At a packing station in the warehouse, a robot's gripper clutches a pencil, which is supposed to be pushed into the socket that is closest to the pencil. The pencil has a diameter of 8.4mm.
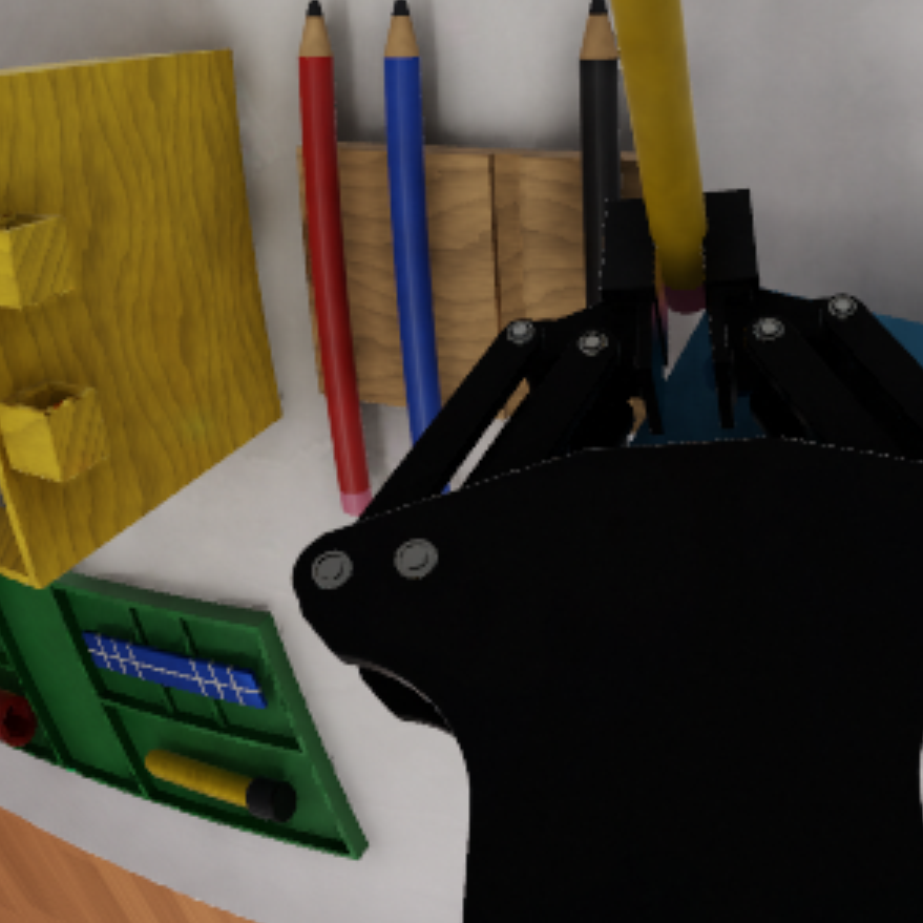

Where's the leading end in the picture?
x=688, y=294
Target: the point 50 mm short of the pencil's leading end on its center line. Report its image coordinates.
x=654, y=61
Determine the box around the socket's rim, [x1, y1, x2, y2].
[702, 344, 771, 397]
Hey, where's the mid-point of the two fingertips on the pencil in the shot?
x=683, y=224
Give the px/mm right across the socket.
5.9
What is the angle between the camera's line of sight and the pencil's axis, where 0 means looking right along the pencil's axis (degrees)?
35 deg
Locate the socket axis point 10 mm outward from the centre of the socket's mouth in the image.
x=733, y=332
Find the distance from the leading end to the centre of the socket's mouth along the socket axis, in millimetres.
17 mm
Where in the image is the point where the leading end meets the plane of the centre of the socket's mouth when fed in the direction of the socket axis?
x=697, y=360
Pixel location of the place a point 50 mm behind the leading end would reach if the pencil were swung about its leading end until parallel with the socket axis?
x=653, y=29
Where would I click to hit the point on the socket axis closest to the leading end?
x=730, y=304
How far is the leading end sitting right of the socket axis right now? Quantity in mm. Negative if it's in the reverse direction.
-6
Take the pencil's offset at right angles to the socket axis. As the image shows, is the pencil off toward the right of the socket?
No
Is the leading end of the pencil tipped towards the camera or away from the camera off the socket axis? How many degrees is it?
Away, 8 deg
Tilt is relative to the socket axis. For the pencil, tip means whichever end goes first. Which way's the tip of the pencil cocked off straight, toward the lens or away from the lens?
Away
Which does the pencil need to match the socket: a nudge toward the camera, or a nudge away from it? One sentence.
It needs a nudge toward the camera.
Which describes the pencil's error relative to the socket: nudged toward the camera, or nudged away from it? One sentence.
It's nudged away from the camera.
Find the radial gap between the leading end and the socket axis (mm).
7 mm
